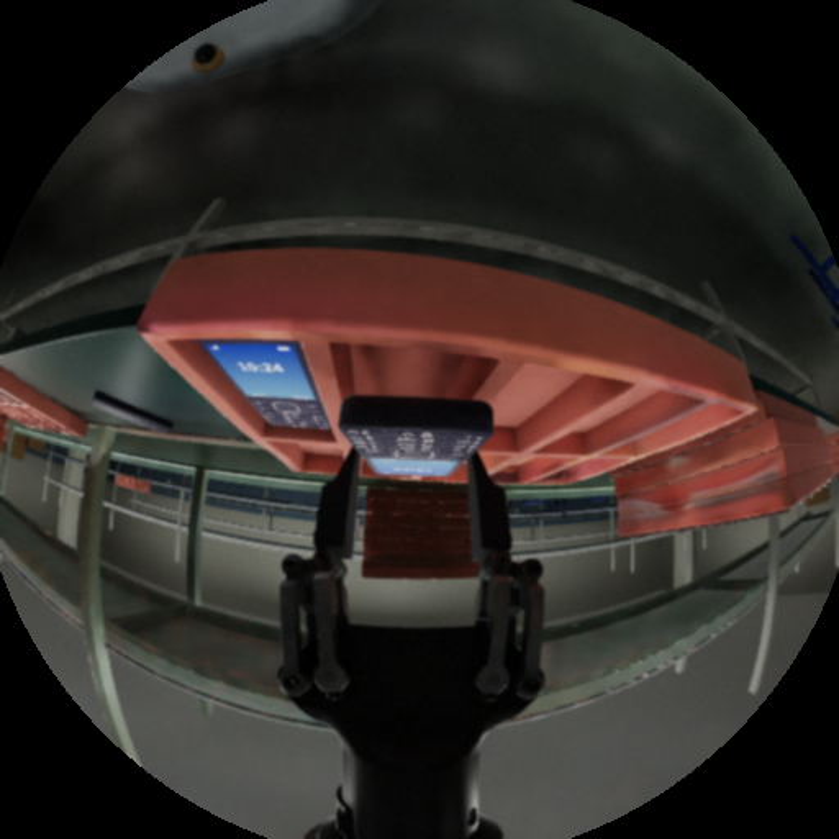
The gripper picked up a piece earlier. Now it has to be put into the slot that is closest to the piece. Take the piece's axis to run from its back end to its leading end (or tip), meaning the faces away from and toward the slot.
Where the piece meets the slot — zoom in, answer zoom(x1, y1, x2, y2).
zoom(270, 190, 670, 590)
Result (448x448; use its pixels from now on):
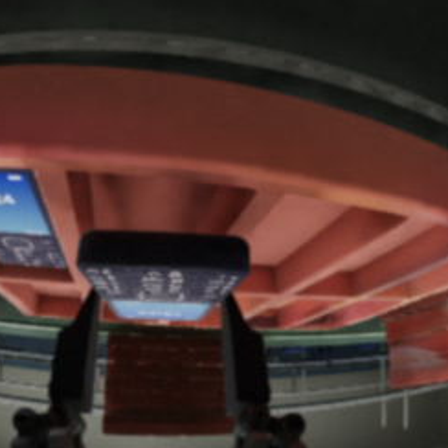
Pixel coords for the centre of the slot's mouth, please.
(146,252)
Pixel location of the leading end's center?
(161,277)
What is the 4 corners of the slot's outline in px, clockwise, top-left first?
(65,170), (258,189), (182,290), (91,283)
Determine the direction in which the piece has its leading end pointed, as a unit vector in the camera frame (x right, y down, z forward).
[0.03, -0.95, 0.30]
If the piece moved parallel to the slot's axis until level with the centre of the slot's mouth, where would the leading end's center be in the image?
(162,251)
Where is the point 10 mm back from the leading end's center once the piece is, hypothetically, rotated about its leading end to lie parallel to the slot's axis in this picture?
(160,297)
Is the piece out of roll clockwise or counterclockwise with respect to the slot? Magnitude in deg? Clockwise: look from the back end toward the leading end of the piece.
Counterclockwise, 6.3°
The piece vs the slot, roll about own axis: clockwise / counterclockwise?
Counterclockwise
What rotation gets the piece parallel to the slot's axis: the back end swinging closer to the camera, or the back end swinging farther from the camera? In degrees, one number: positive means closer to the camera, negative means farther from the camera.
2.7
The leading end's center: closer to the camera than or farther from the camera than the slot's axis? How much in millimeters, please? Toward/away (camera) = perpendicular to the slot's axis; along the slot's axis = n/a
Can't tell exactly from this view: probably between 12.0 mm closer and 0.0 mm. A closer look or another angle would help.
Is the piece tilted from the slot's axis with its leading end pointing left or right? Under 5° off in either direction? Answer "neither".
neither
